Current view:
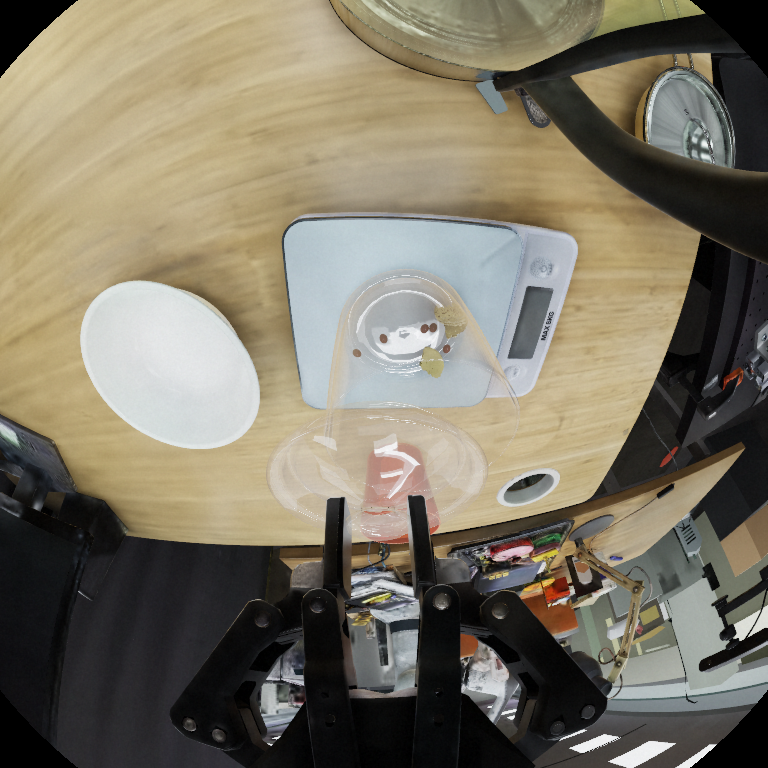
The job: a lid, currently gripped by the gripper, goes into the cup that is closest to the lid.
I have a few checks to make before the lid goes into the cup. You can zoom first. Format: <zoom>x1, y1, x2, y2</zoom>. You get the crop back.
<zoom>110, 250, 520, 660</zoom>
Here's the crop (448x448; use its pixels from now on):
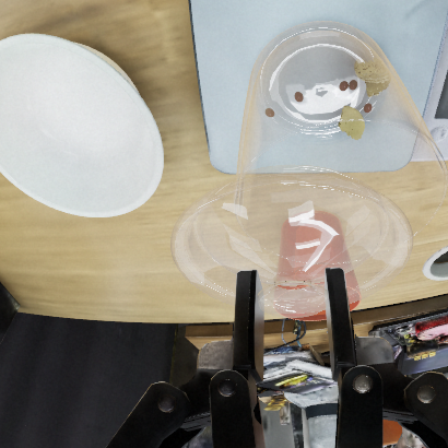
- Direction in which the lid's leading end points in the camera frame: [-0.04, -0.65, 0.76]
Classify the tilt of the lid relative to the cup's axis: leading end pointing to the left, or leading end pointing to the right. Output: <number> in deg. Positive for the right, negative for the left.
1
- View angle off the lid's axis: 54°
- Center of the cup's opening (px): (343, 207)
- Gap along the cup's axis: 7.2 mm
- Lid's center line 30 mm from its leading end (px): (293, 302)
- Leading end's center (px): (291, 235)
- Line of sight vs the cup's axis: 51°
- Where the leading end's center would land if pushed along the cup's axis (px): (290, 221)
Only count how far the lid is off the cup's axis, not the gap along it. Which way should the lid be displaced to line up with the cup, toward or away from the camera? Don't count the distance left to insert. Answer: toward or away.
toward
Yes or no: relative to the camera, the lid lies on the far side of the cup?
Yes
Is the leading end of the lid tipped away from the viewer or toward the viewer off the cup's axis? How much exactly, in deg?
0°
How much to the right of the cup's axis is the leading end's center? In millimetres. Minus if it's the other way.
-22.1
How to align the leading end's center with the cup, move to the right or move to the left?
Right
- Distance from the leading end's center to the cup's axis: 22.8 mm
